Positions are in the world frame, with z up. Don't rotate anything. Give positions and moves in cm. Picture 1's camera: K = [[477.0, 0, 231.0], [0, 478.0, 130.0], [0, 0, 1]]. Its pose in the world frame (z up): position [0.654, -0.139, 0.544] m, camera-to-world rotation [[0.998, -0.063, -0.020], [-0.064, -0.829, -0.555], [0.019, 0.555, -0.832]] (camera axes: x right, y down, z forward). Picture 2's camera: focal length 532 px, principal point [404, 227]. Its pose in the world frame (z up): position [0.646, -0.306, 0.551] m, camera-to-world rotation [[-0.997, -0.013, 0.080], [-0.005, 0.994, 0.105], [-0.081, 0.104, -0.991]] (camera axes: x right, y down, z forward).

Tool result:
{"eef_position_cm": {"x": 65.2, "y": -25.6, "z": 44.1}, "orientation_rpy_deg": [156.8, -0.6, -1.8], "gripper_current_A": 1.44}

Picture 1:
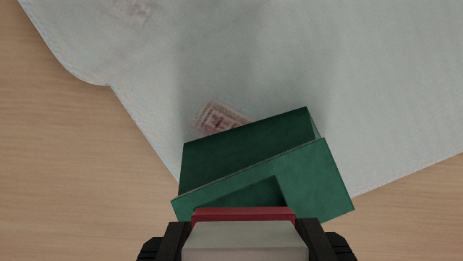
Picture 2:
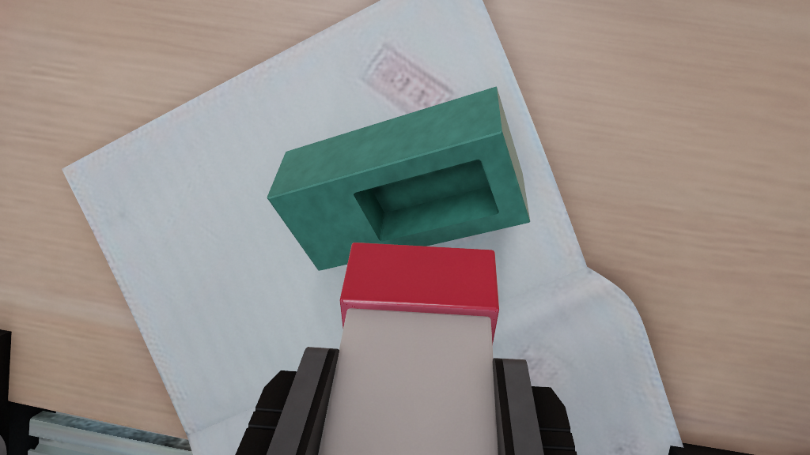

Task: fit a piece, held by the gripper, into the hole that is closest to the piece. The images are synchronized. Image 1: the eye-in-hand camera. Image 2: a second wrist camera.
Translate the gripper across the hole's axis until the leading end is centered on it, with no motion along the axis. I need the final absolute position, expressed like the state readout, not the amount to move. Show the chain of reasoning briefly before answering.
Now at {"x": 65.2, "y": -25.6, "z": 44.1}
Move by {"x": 0.0, "y": 0.2, "z": -0.1}
x: 65.2 + 0.0 = 65.2
y: -25.6 + 0.2 = -25.4
z: 44.1 - 0.1 = 44.0
Final answer: {"x": 65.2, "y": -25.4, "z": 44.0}
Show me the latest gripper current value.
1.44 A
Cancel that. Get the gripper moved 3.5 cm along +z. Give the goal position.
{"x": 65.2, "y": -25.6, "z": 47.6}
